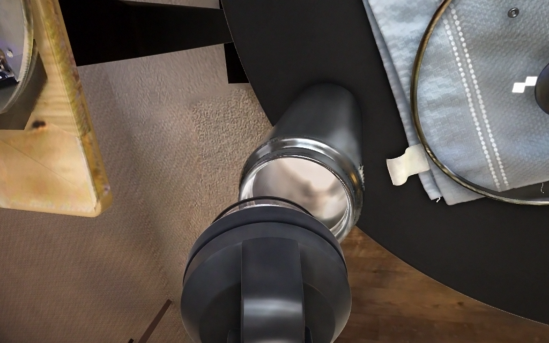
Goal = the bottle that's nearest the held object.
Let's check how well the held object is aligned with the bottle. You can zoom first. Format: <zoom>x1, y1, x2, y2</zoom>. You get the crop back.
<zoom>80, 3, 420, 343</zoom>
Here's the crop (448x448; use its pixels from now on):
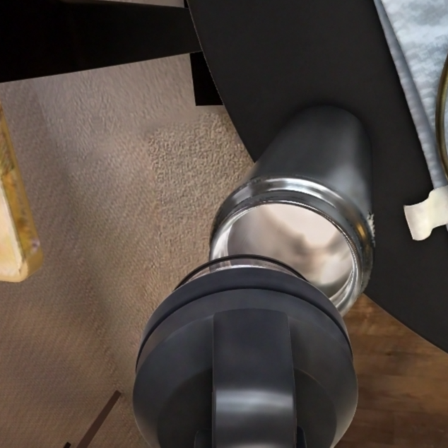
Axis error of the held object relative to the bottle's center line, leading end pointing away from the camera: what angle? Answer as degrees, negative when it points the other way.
6
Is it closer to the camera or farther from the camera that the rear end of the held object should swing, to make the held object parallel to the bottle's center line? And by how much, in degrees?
farther, 6 deg
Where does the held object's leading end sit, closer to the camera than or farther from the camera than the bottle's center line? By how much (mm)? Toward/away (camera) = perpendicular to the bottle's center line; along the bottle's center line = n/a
farther, 11 mm
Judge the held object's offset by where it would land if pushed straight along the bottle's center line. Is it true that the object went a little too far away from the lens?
Yes
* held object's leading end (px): [244, 323]
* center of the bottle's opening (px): [282, 272]
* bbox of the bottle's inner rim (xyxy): [212, 204, 357, 332]
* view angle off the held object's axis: 35 deg
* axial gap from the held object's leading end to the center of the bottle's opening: 31 mm
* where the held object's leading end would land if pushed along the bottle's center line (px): [259, 284]
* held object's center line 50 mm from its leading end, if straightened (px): [206, 416]
